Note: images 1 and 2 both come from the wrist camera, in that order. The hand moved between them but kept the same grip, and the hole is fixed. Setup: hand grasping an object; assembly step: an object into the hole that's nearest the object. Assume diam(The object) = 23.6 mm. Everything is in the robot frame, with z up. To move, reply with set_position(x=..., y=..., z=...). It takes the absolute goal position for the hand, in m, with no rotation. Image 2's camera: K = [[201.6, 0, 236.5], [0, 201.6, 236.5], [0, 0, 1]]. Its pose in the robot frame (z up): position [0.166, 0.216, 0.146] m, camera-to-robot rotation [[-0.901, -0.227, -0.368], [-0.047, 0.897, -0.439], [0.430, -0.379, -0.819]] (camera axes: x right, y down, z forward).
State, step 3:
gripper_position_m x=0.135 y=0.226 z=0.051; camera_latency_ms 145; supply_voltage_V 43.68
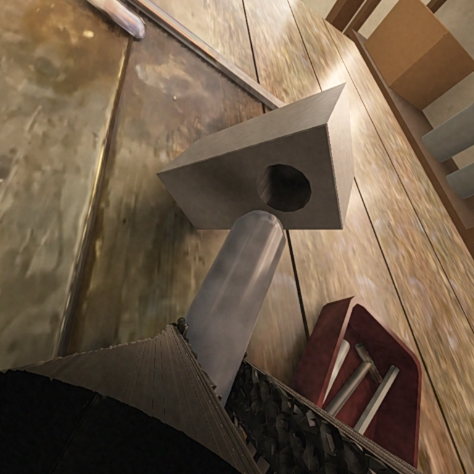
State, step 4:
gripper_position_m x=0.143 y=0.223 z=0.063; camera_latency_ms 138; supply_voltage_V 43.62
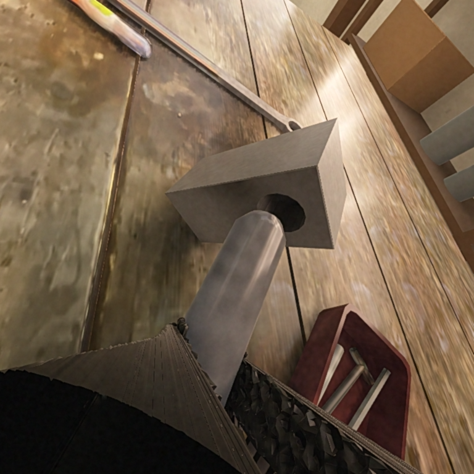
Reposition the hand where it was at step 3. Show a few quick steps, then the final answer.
Now at x=0.143 y=0.223 z=0.063
Move by x=-0.008 y=0.003 z=-0.012
x: 0.143 - 0.008 = 0.135
y: 0.223 + 0.003 = 0.226
z: 0.063 - 0.012 = 0.051
=> set_position(x=0.135, y=0.226, z=0.051)
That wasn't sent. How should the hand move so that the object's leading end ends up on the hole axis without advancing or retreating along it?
set_position(x=0.137, y=0.226, z=0.059)
